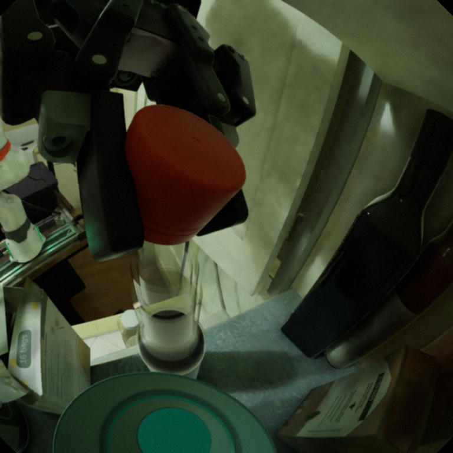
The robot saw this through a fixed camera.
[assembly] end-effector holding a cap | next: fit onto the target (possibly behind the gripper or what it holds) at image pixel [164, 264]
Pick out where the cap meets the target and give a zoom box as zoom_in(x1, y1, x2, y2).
zoom_in(20, 60, 280, 320)
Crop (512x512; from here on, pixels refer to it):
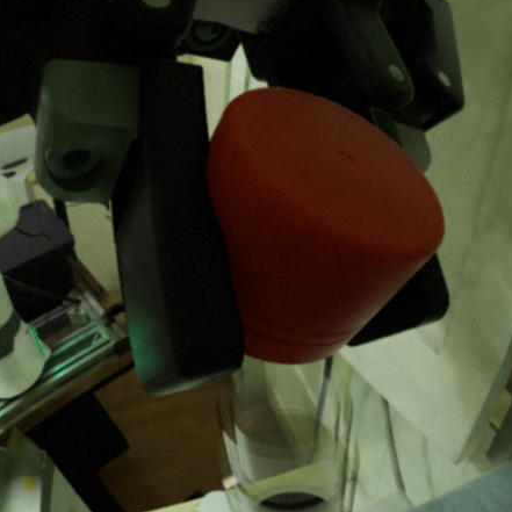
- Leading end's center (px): (270, 272)
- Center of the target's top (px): (284, 401)
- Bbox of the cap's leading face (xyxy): [168, 199, 358, 365]
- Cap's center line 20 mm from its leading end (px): (336, 172)
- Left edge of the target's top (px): (215, 404)
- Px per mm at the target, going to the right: 5.3
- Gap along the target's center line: 26.7 mm
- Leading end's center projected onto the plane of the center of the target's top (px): (274, 393)
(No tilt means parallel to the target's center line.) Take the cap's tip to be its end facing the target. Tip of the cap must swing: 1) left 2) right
2
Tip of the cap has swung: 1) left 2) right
1
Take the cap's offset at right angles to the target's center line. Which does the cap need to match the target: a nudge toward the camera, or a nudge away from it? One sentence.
It needs a nudge toward the camera.
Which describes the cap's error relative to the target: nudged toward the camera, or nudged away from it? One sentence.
It's nudged away from the camera.
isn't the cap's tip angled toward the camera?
no
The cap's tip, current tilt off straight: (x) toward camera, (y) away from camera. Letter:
y
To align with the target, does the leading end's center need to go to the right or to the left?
Right
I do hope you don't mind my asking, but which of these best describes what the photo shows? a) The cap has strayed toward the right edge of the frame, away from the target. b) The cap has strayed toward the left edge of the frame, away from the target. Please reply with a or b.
b
